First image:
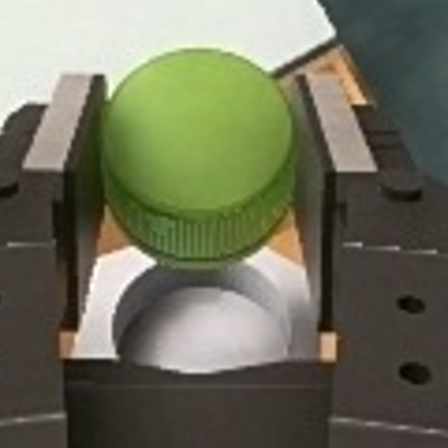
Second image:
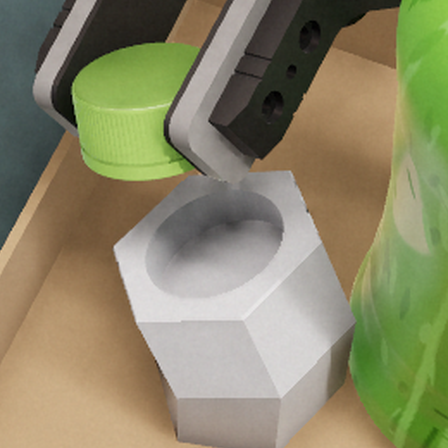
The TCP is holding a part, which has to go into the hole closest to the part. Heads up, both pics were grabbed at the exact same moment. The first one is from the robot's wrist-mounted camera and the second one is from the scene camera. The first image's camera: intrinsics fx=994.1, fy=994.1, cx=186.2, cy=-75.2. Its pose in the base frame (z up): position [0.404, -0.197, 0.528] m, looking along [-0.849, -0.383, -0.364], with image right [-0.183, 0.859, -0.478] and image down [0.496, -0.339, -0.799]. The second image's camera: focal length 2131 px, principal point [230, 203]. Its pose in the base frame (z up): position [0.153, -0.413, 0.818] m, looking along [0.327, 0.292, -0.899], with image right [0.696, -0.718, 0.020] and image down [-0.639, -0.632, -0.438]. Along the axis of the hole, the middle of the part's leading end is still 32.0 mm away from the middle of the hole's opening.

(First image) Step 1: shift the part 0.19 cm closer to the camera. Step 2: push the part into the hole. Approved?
Not yet. Tilt the part's back end 17° farther from the camera, pivoting on its leading end. Then make that move, and guide it straight in.
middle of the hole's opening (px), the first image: [201, 322]
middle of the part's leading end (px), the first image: [199, 178]
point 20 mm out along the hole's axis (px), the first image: [199, 241]
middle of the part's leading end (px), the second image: [156, 143]
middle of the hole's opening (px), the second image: [214, 243]
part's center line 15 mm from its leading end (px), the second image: [144, 77]
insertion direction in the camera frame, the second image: [0.32, 0.68, 0.66]
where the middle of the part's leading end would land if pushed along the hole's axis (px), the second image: [208, 249]
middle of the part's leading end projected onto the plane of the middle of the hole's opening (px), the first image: [202, 313]
